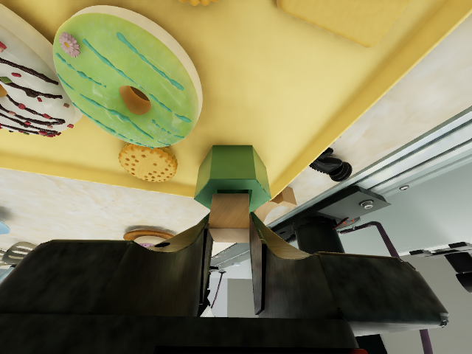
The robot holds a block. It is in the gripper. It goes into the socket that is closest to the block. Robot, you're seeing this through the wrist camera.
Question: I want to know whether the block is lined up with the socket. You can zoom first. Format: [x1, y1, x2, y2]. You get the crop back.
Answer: [170, 150, 270, 250]
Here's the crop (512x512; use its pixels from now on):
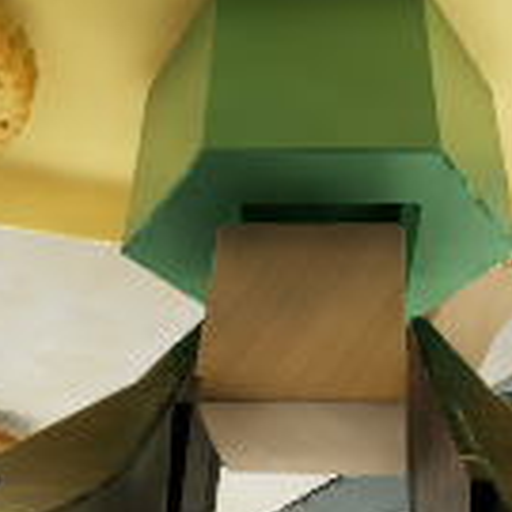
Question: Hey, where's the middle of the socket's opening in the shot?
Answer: x=321, y=254
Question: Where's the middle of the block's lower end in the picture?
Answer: x=317, y=271
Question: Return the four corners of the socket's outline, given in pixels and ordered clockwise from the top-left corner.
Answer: x=219, y=204, x=422, y=203, x=406, y=295, x=236, y=296
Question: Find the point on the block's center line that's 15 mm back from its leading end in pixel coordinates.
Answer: x=312, y=351
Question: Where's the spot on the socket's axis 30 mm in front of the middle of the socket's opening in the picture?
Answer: x=322, y=427
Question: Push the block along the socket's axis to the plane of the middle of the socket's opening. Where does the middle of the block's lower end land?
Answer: x=317, y=255
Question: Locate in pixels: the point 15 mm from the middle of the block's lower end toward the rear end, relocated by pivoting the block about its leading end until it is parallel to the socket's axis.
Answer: x=318, y=354
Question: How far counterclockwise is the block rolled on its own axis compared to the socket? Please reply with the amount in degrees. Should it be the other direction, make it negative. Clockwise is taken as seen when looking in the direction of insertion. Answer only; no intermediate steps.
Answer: 5
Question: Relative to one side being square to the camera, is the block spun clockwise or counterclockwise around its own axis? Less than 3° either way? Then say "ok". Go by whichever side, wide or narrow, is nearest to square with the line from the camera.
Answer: Counterclockwise
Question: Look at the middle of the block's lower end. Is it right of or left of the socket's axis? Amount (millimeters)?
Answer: 0.7 mm left
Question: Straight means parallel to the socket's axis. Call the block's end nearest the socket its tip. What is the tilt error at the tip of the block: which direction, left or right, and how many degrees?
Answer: Right, 3°
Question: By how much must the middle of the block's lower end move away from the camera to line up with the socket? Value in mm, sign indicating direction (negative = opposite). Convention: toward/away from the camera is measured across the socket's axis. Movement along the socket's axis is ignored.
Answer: -0.5
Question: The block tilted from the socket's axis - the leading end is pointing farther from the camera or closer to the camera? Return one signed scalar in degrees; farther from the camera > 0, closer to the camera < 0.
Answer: 3
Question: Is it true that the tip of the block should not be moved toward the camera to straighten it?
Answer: No
